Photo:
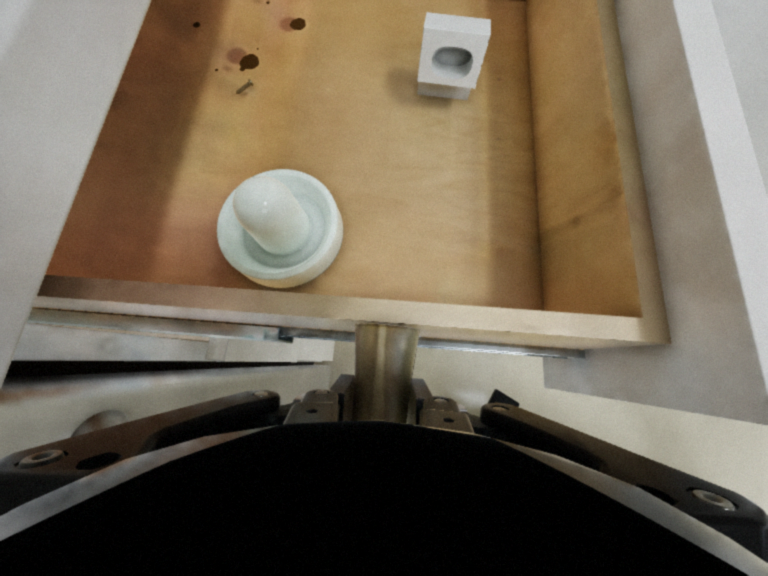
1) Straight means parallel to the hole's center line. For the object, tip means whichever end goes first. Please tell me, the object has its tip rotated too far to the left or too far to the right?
Too far to the left.
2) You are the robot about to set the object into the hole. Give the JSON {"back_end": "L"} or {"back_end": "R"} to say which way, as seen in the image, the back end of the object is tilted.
{"back_end": "R"}
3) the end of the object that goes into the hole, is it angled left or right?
left
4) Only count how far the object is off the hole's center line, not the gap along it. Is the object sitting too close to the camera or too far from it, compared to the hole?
Too far
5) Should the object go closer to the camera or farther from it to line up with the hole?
Closer
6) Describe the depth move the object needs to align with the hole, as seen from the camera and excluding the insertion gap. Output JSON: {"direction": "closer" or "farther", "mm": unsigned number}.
{"direction": "closer", "mm": 14}
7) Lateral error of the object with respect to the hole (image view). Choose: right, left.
Left
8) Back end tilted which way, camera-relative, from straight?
Away from the camera.
